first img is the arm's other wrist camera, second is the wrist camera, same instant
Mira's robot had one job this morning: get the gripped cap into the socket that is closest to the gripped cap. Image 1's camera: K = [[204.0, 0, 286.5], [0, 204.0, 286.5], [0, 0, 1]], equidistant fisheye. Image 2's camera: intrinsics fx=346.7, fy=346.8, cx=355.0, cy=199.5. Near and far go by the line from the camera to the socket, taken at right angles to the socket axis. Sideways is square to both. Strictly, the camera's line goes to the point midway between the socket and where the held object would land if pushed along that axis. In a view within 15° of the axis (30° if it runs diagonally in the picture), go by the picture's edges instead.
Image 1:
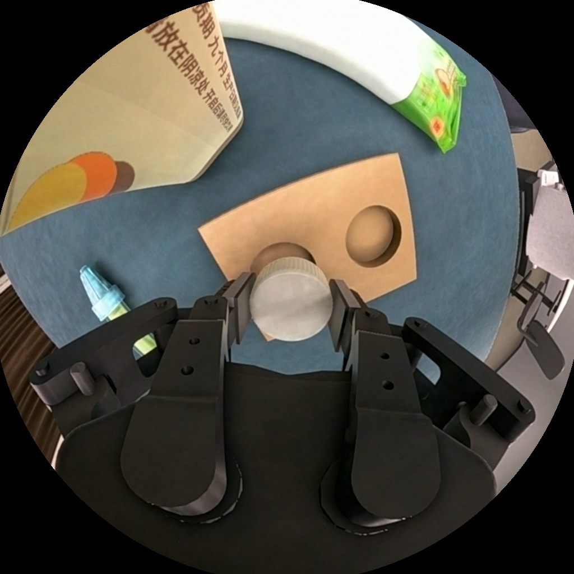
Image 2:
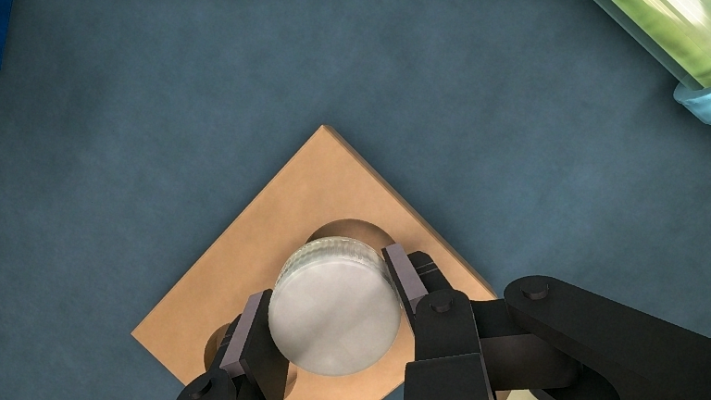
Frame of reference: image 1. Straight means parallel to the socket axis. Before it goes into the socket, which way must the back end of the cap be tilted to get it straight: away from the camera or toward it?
The back end must be tilted 7° away from the camera.

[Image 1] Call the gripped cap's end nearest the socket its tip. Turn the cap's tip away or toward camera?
toward

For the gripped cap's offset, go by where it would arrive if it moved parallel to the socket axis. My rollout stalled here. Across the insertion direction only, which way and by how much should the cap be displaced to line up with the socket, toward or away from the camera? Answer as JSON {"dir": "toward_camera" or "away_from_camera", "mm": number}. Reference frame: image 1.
{"dir": "toward_camera", "mm": 1}

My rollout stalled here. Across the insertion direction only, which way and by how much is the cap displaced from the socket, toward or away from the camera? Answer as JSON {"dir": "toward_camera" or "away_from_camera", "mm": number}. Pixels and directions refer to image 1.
{"dir": "away_from_camera", "mm": 1}

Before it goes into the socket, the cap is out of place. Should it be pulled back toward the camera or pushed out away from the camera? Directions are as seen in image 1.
Pulled back

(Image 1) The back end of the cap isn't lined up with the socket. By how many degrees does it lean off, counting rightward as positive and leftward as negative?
-7°

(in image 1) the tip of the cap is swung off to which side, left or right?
right

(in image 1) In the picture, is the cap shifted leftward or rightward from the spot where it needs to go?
It's shifted rightward.
